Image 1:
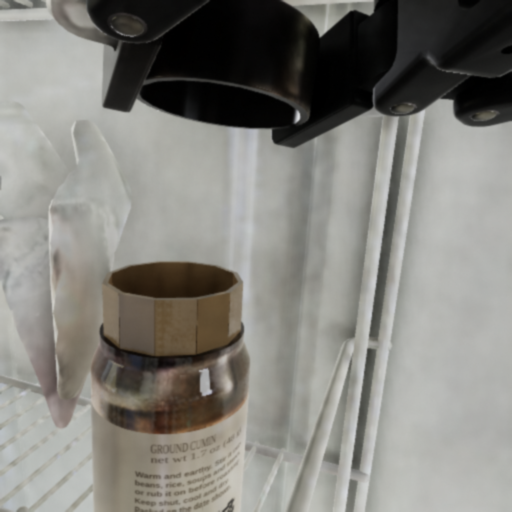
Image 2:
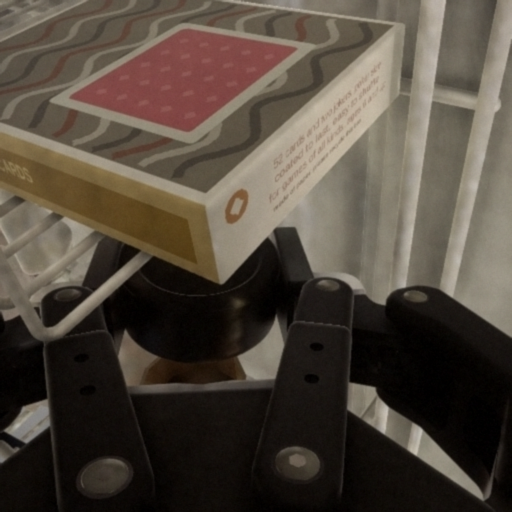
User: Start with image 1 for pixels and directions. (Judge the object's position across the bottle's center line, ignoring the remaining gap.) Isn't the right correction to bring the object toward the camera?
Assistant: No

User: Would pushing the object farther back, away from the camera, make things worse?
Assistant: No

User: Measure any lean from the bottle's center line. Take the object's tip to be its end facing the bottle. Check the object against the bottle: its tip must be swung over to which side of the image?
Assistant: Right

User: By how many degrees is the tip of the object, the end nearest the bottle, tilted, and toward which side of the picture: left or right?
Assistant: 5° to the left

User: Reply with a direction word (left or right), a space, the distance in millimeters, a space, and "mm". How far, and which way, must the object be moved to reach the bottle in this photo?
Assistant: left 11.0 mm

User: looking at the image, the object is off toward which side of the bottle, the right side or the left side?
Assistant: the right side

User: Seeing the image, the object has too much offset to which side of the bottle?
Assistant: The right

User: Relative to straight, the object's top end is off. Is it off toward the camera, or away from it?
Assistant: away

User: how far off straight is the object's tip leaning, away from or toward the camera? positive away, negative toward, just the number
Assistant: -8°

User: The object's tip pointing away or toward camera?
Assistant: toward
